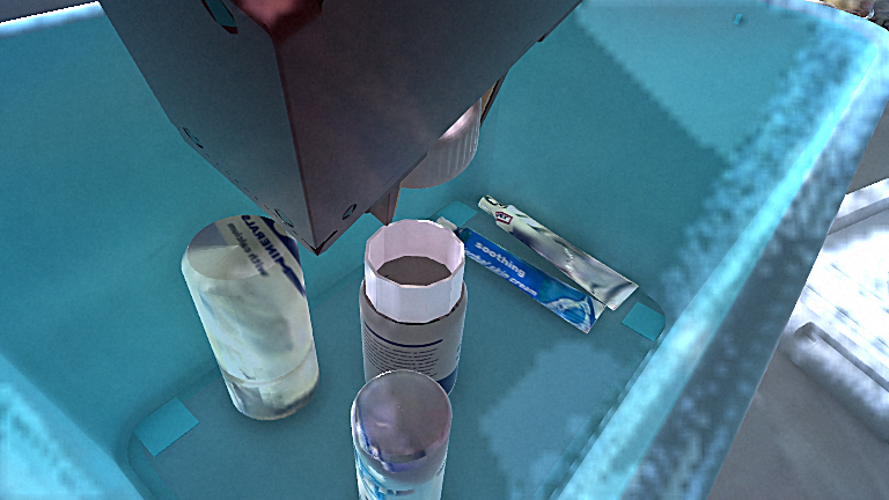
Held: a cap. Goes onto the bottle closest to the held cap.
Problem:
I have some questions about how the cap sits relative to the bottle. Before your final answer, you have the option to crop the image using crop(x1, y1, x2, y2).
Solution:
crop(260, 0, 610, 350)
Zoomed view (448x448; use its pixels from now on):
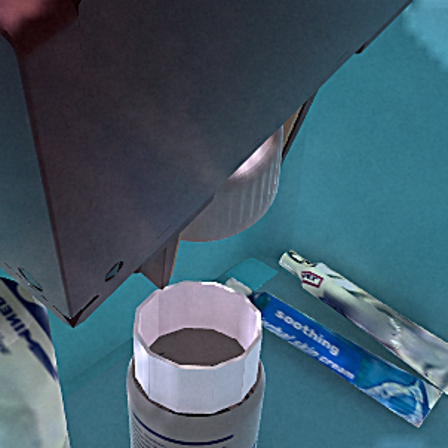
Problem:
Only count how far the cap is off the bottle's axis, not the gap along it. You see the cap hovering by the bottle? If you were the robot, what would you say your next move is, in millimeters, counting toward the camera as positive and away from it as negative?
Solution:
+22.3 mm
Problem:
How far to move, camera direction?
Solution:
22.3 mm toward the camera.
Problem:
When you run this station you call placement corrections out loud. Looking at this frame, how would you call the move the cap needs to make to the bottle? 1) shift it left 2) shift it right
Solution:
2
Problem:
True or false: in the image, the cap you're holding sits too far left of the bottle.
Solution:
True
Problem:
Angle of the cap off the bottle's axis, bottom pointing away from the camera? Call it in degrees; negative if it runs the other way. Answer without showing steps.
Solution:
22
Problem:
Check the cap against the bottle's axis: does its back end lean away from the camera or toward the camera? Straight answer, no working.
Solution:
toward
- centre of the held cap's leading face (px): (200, 175)
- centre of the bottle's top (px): (198, 322)
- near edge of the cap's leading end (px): (199, 242)
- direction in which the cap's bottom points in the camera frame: [-0.02, 0.42, 0.91]
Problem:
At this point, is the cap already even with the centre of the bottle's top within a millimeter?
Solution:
no
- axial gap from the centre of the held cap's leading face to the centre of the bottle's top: 39.0 mm
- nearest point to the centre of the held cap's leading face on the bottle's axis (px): (202, 219)
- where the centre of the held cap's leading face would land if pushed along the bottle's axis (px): (196, 276)
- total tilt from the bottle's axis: 22°
